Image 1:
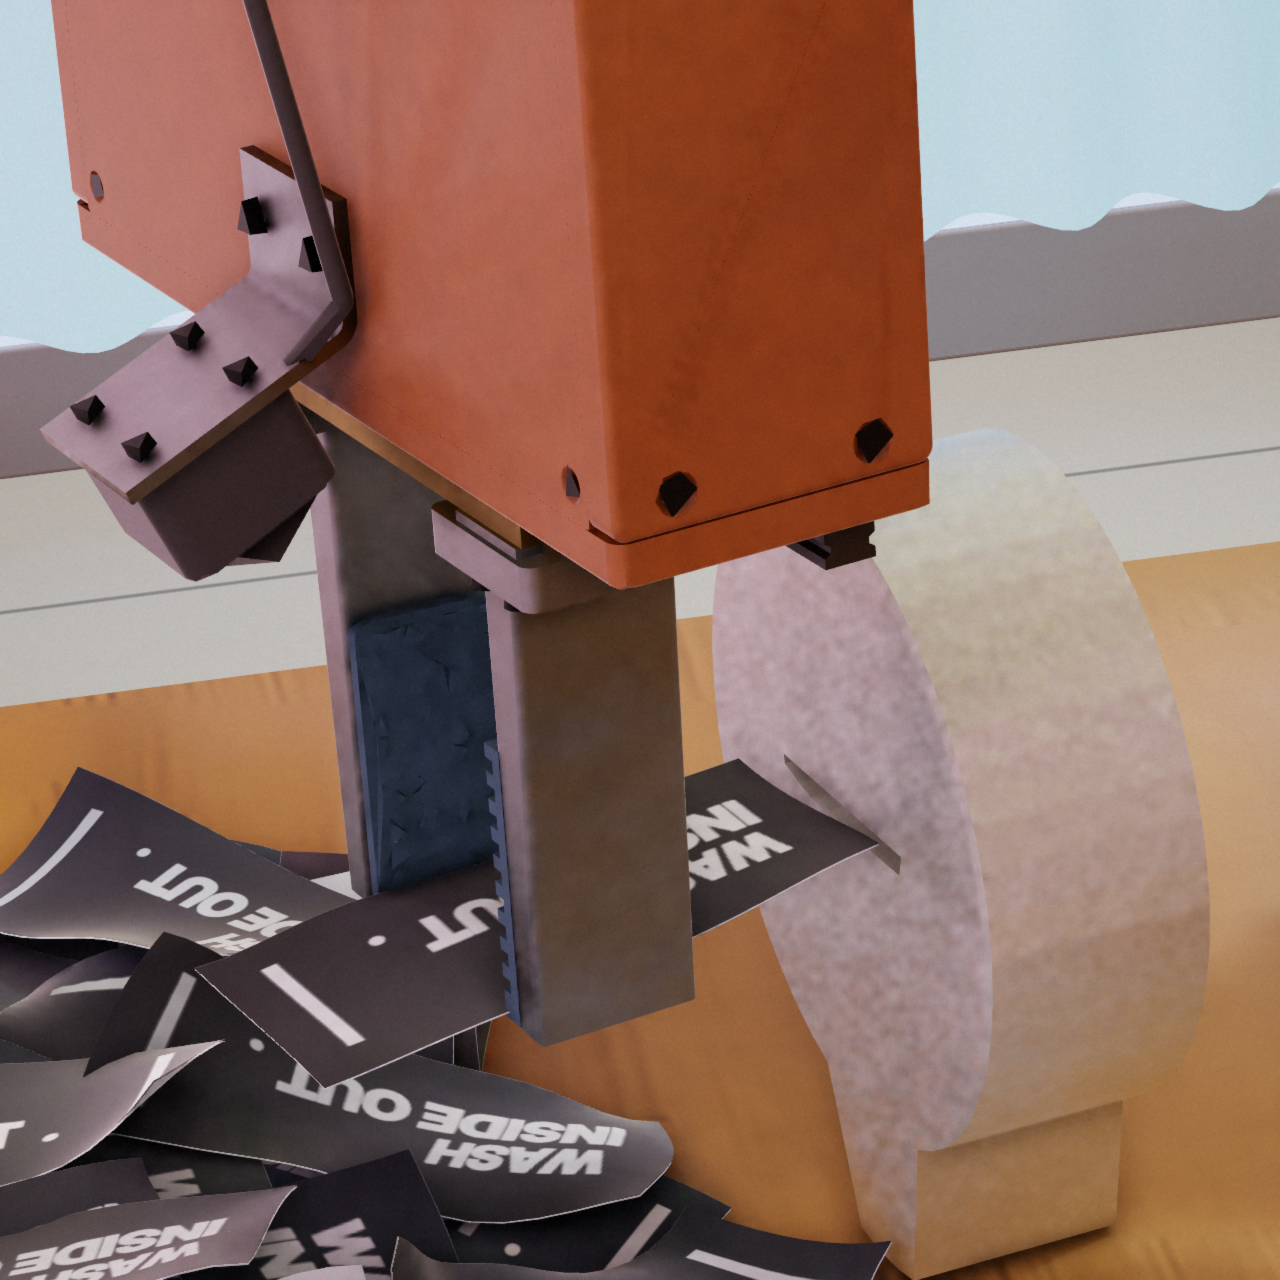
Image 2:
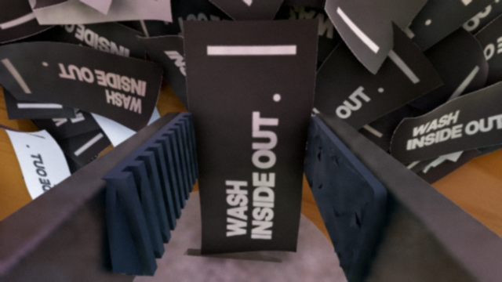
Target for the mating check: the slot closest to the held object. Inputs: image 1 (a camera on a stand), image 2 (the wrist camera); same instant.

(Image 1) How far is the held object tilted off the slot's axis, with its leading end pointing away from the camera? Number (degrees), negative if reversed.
5
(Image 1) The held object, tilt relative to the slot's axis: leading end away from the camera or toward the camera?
away
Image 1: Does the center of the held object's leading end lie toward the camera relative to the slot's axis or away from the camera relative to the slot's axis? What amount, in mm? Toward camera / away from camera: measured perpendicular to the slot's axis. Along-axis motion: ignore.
away, 5.6 mm
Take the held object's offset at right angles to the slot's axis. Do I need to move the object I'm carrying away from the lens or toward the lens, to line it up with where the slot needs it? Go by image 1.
I need to move it toward the lens.
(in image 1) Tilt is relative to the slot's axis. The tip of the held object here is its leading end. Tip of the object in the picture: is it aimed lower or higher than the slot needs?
higher
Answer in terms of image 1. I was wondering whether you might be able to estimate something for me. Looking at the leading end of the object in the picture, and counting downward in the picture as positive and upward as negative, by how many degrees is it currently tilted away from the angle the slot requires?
-7°
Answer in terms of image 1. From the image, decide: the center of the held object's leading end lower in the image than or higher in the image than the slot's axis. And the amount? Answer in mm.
higher, 2.5 mm
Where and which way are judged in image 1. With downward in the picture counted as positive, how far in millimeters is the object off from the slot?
-2.5 mm
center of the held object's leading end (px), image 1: (813, 804)
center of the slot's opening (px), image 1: (841, 815)
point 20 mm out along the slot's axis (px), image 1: (708, 849)
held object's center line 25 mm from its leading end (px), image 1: (659, 866)
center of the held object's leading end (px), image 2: (248, 253)
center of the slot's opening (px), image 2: (233, 255)
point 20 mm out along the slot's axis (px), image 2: (239, 218)
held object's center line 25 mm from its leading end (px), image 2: (248, 201)
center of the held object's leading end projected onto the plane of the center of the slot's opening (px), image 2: (248, 255)
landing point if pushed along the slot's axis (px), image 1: (824, 801)
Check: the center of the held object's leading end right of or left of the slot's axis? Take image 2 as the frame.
right
